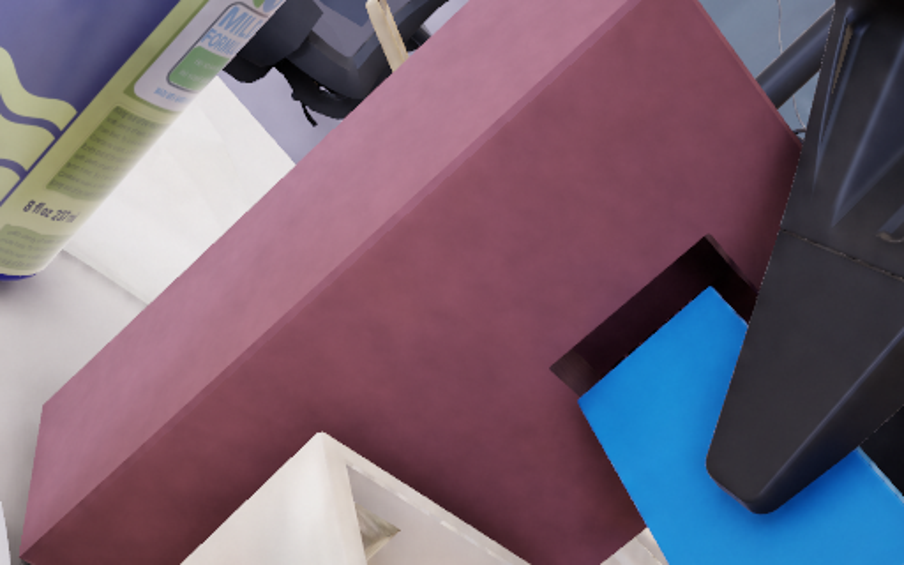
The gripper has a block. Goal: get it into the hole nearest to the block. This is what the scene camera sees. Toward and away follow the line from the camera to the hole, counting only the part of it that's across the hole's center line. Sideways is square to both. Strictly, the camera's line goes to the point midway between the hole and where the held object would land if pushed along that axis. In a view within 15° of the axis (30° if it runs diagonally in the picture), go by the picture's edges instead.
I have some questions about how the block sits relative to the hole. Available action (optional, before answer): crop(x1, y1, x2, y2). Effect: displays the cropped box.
crop(394, 55, 904, 565)
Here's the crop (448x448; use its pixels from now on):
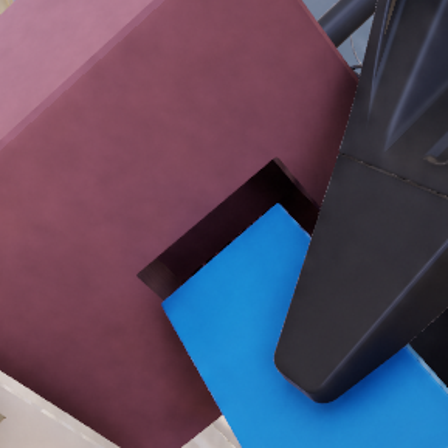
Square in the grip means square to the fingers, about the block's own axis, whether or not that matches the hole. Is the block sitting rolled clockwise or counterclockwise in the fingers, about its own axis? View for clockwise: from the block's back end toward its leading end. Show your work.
Across its leading end, its midline runs from [202, 340] to [317, 243]
Square in the fingers, that would run from [198, 336] to [320, 248]
So it's rolled about 6° counterclockwise
So: counterclockwise
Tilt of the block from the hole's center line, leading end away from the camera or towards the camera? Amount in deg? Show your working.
If it were straight, the block would be seen about 45° from end-on
It's seen about 45° from end-on
Its back end leans 45 - 45 = 0°
So: 0 degrees
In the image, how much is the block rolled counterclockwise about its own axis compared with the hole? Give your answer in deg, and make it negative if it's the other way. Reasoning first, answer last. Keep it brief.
Across its leading end, its midline runs from [202, 340] to [317, 243]
Matched to the hole, that would run from [201, 339] to [318, 244]
So it's rolled about 1° counterclockwise
So: 1
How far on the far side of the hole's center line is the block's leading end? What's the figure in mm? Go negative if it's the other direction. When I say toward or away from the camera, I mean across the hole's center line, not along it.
4.1
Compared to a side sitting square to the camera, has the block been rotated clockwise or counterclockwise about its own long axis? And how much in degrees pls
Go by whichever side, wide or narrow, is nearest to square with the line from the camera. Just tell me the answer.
counterclockwise, 8 degrees
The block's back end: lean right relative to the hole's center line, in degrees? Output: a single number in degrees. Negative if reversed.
0
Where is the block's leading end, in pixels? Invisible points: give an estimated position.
[259, 292]
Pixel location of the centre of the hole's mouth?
[252, 265]
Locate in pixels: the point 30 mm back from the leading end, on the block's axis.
[335, 397]
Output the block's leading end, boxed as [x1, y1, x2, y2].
[159, 201, 354, 373]
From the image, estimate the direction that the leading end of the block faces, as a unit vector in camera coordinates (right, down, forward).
[-0.23, -0.50, 0.84]
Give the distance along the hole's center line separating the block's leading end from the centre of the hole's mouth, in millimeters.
2.7 mm
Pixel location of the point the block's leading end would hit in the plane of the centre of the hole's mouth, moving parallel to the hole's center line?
[253, 284]
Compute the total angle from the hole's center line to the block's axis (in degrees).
0 degrees
